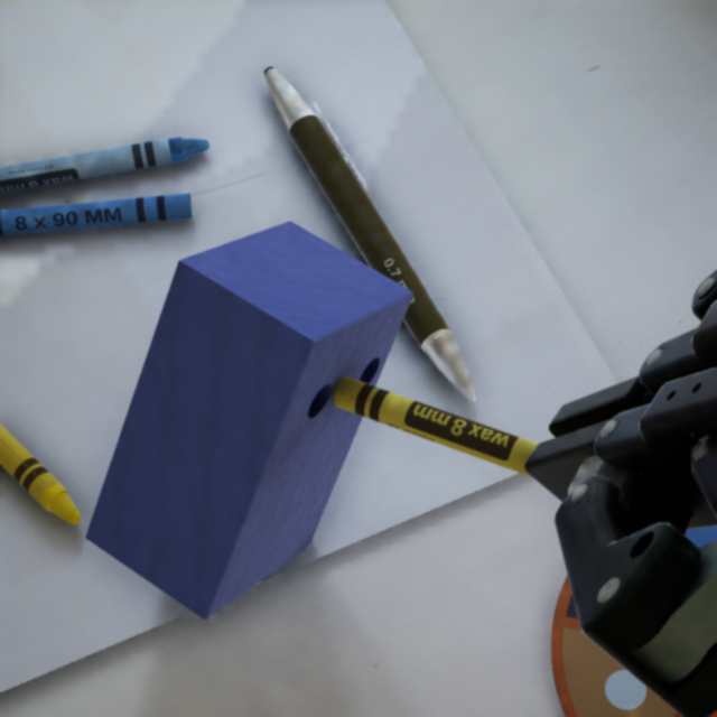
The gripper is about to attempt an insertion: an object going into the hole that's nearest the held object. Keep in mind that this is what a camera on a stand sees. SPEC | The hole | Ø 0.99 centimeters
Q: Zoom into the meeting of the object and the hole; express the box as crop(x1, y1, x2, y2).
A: crop(270, 340, 460, 530)
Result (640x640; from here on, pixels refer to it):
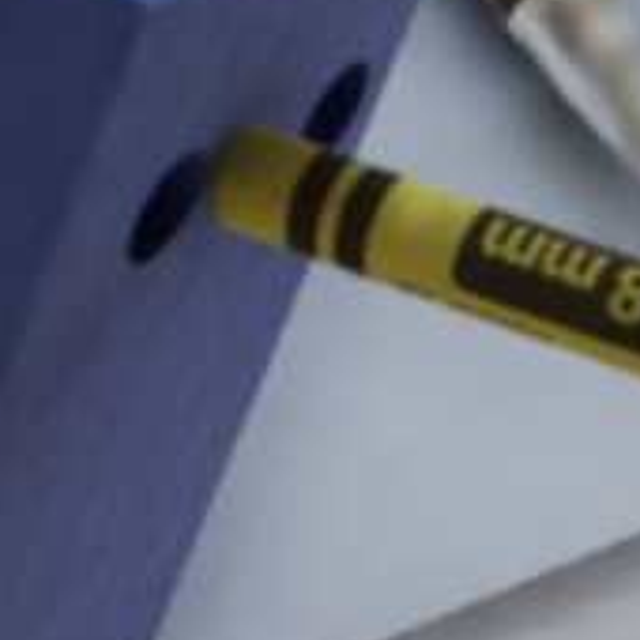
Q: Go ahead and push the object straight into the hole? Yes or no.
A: No. Tilt the object's tail end 10.9 deg toward the bottom of the picture and 4.6 deg away from the viewer, pivoting on its leading end. Move the object 4.9 mm toward the bottom of the picture and 5.7 mm toward the viewer. Then push it straight in.
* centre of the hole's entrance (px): [167, 207]
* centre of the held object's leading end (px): [239, 174]
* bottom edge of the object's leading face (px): [219, 225]
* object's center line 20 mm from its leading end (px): [477, 259]
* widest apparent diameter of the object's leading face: 108 px
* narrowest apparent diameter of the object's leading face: 40 px
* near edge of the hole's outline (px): [149, 196]
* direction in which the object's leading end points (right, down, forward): [-0.88, -0.30, 0.37]
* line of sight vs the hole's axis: 71.8 deg
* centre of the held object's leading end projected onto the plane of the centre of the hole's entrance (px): [222, 164]
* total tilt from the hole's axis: 11.8 deg
